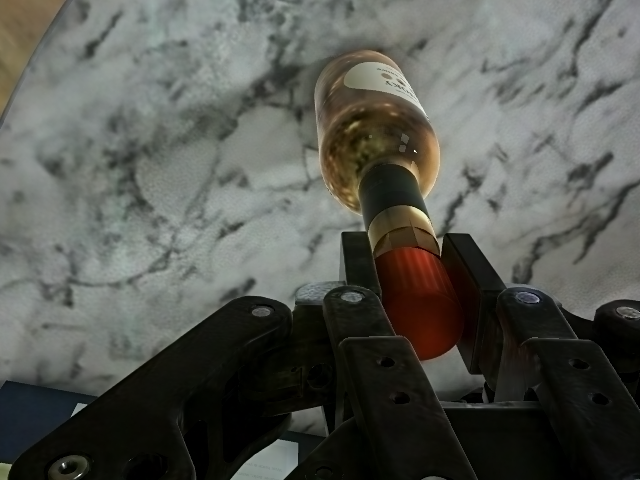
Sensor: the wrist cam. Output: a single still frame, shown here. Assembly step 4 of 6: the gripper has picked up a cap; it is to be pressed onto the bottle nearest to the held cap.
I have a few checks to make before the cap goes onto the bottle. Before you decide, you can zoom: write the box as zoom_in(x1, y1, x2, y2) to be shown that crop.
zoom_in(350, 160, 530, 340)
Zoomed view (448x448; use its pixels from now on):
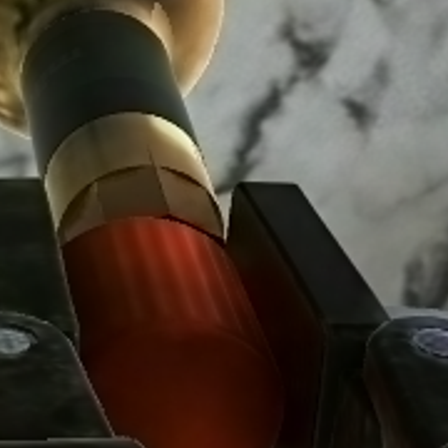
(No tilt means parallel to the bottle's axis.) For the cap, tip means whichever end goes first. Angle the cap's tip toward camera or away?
away
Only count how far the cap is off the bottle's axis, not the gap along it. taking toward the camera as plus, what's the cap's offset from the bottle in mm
+4.6 mm
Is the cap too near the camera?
Yes
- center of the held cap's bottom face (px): (136, 304)
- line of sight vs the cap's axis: 37°
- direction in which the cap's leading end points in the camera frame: [-0.04, -0.53, 0.85]
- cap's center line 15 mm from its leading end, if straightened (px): (157, 387)
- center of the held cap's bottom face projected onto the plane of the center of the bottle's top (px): (124, 258)
